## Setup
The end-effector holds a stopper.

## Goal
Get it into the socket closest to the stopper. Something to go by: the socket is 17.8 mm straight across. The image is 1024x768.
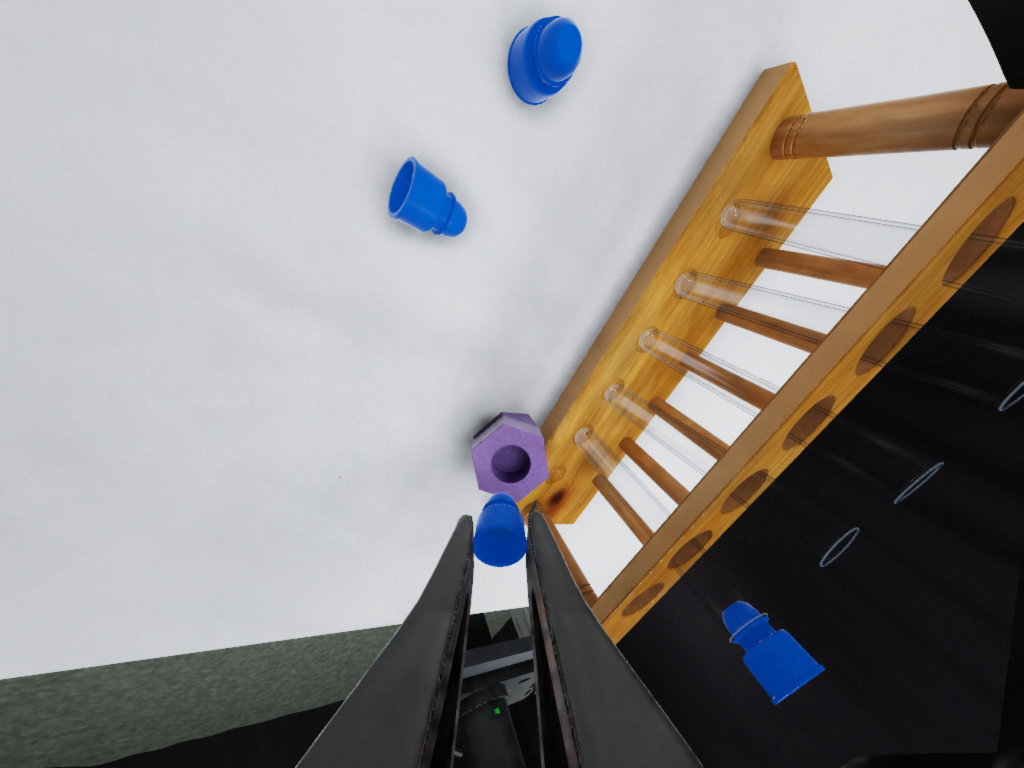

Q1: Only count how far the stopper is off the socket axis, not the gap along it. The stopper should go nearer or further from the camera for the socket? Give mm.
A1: Nearer, 3 mm.

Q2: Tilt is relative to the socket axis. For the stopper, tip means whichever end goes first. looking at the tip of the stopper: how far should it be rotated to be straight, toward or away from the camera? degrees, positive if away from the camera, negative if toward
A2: +12°

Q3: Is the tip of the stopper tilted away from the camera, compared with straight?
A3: No

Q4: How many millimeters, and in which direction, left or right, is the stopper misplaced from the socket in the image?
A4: 4 mm, left
